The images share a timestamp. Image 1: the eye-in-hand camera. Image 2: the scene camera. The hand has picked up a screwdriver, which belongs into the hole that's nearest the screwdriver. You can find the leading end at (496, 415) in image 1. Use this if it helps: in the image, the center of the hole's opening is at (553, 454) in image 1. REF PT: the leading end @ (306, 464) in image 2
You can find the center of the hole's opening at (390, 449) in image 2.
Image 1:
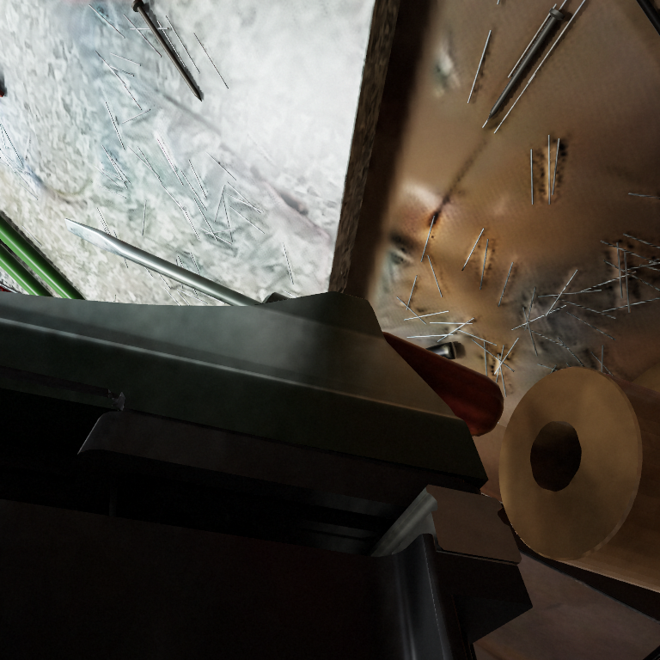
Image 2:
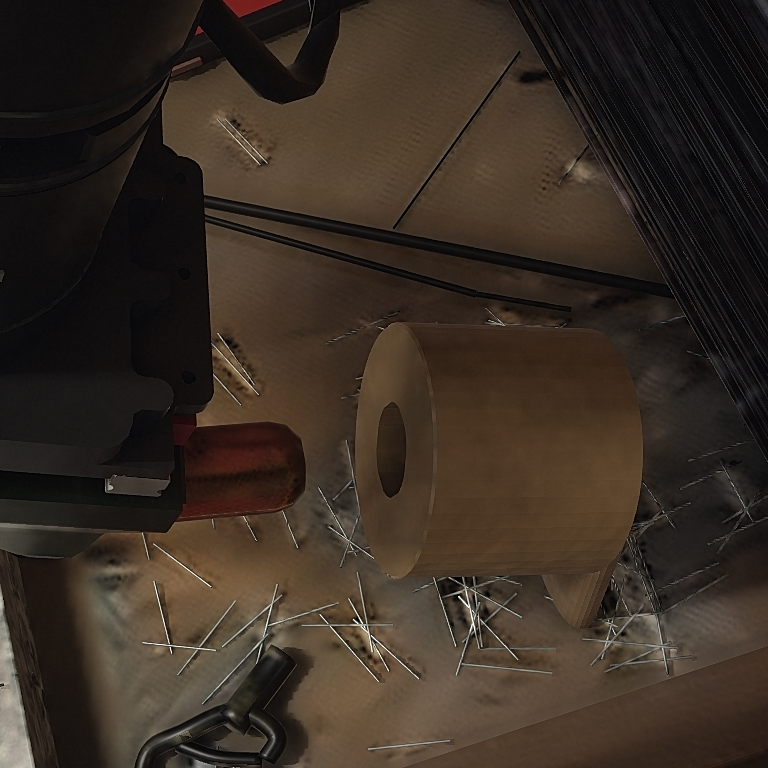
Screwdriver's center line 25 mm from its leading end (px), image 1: (423, 383)
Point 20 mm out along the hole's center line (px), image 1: (494, 435)
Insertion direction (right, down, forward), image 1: [0.94, 0.32, 0.08]
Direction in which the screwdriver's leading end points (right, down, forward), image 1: [0.91, 0.40, -0.08]
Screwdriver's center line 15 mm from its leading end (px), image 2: (239, 469)
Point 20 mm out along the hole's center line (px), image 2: (304, 449)
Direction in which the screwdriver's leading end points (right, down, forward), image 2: [0.98, -0.08, 0.16]
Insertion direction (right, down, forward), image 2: [0.95, 0.02, 0.31]
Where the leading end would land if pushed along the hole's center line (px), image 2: (379, 464)
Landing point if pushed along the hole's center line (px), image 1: (545, 431)
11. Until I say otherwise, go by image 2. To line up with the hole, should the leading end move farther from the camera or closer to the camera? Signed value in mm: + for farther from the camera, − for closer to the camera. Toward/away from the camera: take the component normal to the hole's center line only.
-8.2
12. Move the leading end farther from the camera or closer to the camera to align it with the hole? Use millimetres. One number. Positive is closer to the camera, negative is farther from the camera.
+8.2
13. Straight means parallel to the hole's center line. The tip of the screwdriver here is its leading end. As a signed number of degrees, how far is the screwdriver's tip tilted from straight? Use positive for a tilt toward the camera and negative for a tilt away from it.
+9°
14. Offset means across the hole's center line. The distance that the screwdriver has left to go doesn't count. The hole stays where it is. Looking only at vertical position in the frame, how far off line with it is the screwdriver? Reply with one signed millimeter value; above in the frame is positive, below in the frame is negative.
-3.3 mm
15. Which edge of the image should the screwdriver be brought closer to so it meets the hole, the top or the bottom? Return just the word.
top
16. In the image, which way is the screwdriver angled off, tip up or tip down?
Tip up
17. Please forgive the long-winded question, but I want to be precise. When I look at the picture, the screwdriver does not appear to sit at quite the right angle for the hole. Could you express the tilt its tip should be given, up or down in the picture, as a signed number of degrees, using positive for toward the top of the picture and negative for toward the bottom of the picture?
-5°
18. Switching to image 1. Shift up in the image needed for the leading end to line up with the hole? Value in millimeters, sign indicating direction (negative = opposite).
-6.0
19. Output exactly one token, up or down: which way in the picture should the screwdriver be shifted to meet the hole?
down
